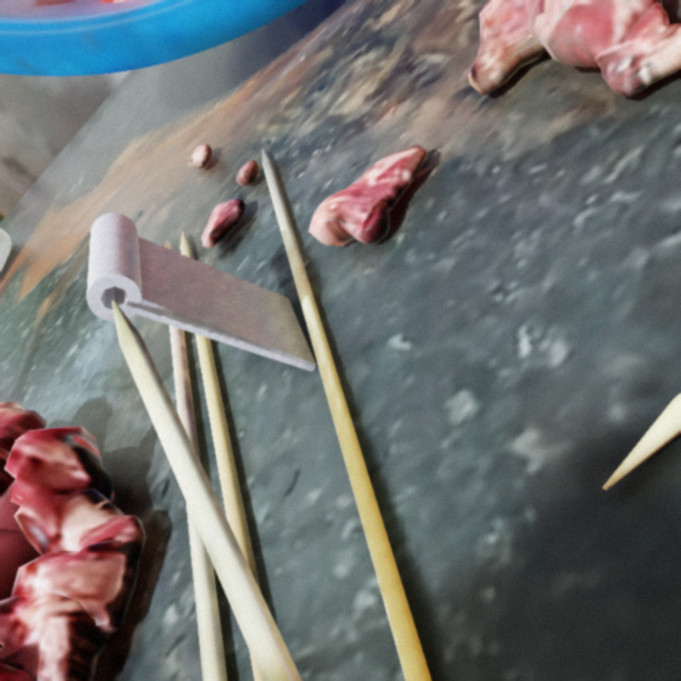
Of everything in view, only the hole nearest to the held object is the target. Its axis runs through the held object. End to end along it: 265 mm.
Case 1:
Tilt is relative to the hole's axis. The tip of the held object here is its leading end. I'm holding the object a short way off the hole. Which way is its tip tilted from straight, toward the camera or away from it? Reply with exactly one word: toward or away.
toward
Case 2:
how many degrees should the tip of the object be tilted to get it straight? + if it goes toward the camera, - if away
-7°
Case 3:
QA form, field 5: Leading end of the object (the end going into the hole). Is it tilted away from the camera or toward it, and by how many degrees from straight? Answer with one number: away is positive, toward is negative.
-7°
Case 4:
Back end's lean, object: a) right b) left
a
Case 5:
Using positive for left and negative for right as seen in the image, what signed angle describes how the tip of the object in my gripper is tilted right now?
13°
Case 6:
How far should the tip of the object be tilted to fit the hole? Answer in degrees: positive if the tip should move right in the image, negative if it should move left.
+13°
